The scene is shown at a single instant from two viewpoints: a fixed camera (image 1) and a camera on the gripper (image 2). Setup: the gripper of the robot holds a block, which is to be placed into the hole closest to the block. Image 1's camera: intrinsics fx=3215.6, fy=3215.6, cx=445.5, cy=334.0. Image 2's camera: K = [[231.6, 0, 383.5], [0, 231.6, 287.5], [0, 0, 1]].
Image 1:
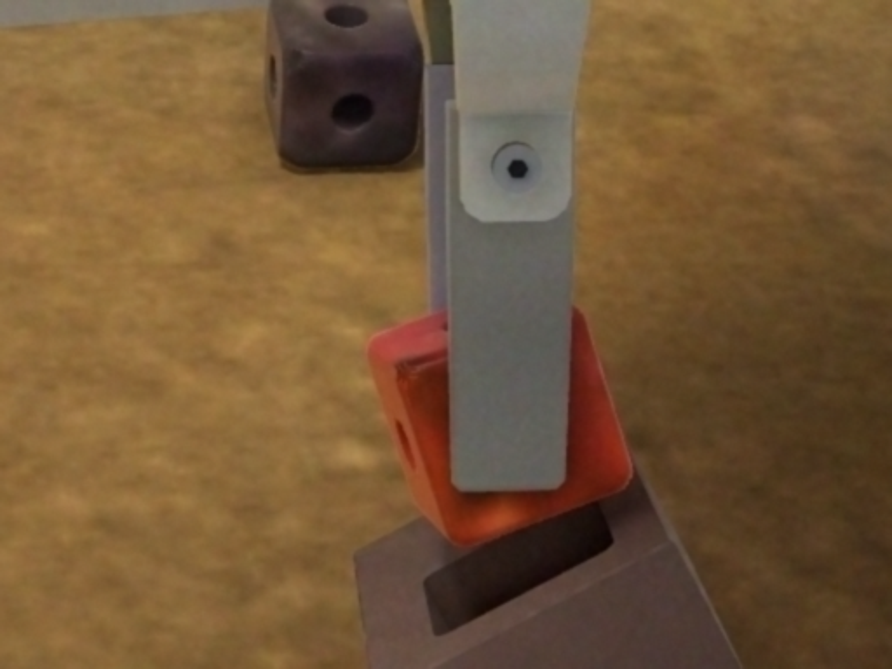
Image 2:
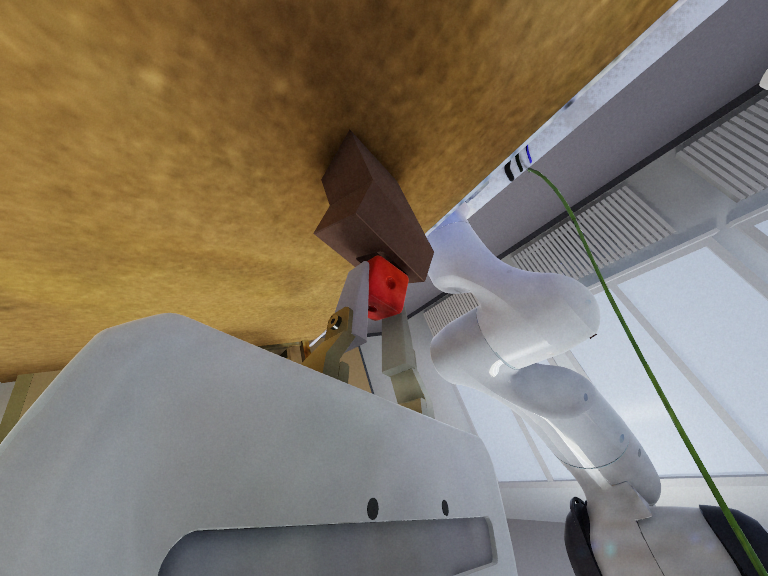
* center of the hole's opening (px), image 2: (381, 266)

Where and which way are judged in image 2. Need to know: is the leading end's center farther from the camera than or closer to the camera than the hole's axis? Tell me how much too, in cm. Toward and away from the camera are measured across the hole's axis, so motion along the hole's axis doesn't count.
0.68 cm closer
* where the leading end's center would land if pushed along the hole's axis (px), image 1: (547, 540)

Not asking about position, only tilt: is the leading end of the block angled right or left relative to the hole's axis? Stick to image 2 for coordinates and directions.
left

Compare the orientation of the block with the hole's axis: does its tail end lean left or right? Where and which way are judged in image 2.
right
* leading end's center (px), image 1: (526, 500)
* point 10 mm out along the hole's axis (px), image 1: (489, 513)

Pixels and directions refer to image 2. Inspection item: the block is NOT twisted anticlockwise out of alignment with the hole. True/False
False

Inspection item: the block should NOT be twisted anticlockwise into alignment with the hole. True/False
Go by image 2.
True
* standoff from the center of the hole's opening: 0.82 cm
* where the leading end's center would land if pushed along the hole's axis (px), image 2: (384, 264)
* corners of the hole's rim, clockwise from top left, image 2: (354, 258), (382, 250), (409, 276), (380, 279)
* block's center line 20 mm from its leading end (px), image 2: (375, 293)

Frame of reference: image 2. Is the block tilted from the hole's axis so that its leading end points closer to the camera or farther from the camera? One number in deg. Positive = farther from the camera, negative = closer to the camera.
9

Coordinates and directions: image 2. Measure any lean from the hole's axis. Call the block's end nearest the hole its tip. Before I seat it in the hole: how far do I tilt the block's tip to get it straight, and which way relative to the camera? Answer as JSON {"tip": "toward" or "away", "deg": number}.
{"tip": "toward", "deg": 9}
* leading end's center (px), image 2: (381, 272)
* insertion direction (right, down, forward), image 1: [0.46, 0.85, 0.23]
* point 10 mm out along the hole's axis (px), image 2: (377, 276)
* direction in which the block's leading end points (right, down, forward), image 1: [0.30, 0.93, 0.22]

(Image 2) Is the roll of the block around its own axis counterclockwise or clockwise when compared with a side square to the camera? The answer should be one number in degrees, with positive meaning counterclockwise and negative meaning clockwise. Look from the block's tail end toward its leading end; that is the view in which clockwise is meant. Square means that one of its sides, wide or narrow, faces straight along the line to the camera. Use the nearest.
-31
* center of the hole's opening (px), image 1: (515, 562)

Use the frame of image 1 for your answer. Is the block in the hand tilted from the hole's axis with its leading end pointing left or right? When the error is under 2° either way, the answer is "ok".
left

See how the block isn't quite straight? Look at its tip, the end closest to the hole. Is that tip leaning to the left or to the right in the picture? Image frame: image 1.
Left

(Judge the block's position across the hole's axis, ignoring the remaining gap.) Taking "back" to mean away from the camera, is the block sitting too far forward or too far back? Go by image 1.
too far back

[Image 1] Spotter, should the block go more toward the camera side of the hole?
Yes
